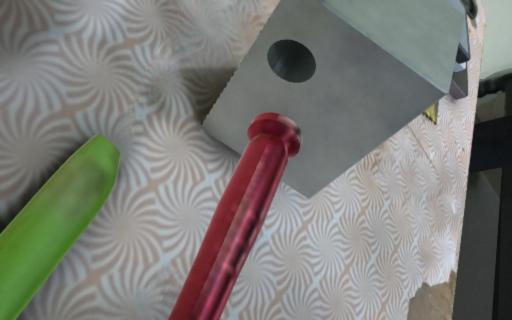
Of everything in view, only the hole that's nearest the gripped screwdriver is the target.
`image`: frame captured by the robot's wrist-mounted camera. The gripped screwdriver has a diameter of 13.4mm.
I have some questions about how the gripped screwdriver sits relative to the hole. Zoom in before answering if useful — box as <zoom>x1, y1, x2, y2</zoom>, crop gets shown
<zoom>160, 0, 470, 310</zoom>
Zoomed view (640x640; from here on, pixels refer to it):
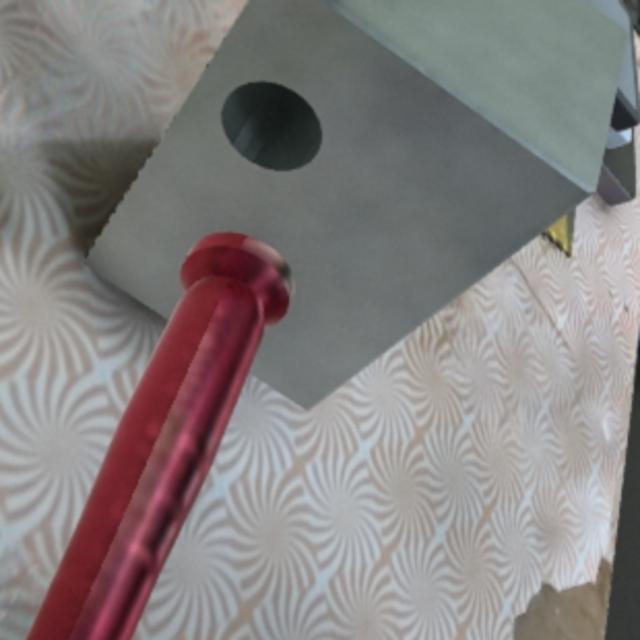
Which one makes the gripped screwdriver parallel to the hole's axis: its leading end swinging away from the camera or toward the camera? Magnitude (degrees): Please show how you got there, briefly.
If it were straight, the gripped screwdriver would be seen about 49° from end-on
It's seen about 46° from end-on
Its tail end leans 49 - 46 = 3° toward the camera, so its leading end points away from the camera
Final answer: toward, 3°
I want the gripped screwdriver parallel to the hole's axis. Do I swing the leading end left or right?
right
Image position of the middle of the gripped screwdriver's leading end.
(242, 270)
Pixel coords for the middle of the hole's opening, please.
(270, 127)
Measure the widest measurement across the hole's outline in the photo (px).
107 px
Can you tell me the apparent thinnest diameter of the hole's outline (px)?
83 px
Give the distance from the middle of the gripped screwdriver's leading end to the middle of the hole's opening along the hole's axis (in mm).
25.5 mm
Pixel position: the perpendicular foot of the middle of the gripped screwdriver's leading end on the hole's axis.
(201, 250)
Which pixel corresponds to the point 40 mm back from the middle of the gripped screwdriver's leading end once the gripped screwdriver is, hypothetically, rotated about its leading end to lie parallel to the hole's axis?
(97, 550)
